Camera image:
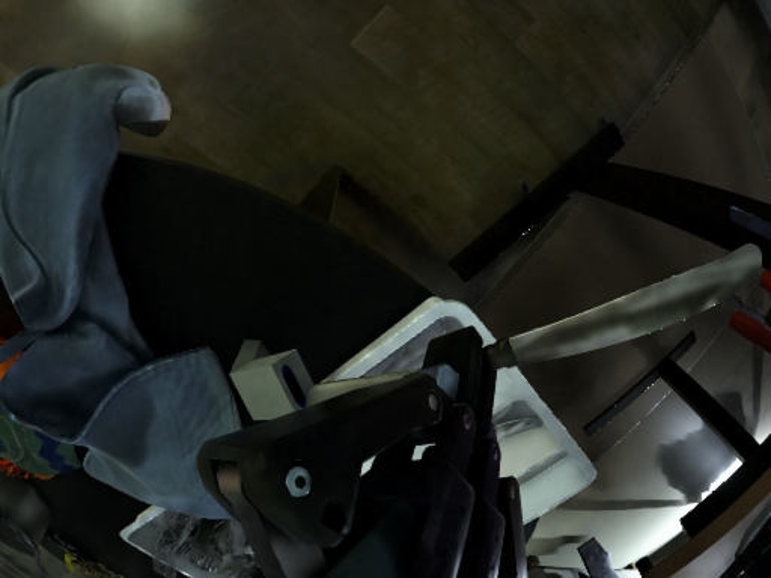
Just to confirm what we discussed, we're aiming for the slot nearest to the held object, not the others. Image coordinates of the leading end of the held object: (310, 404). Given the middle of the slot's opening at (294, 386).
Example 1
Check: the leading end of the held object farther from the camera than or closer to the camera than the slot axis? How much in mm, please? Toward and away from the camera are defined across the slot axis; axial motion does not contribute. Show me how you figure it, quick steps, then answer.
Leading end at (310, 404), slot at (294, 386)
Gap along the axis ≈ 5.4 mm
Pushed straight in, it lands at (304, 404)
Its miss has a component of 7.8 px farther from the camera
Scale that way ≈ 1.39 px/mm
Offset = 7.8 / 1.39 = 5.6 mm
So: farther, 5.6 mm
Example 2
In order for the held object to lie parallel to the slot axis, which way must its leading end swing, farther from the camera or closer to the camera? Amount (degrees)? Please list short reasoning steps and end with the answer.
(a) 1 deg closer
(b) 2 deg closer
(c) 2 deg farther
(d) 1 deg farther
If it were straight, the held object would be seen about 39° from end-on
It's seen about 41° from end-on
Its rear end leans 41 - 39 = 2° farther from the camera, so its leading end points closer to the camera
So: c
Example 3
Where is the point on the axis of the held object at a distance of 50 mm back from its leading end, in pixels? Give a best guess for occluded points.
(378, 389)
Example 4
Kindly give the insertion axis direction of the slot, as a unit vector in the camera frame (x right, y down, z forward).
[-0.76, 0.27, 0.58]
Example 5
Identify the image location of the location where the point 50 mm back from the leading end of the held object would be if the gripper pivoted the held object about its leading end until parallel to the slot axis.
(377, 397)
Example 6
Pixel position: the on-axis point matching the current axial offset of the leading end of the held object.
(299, 385)
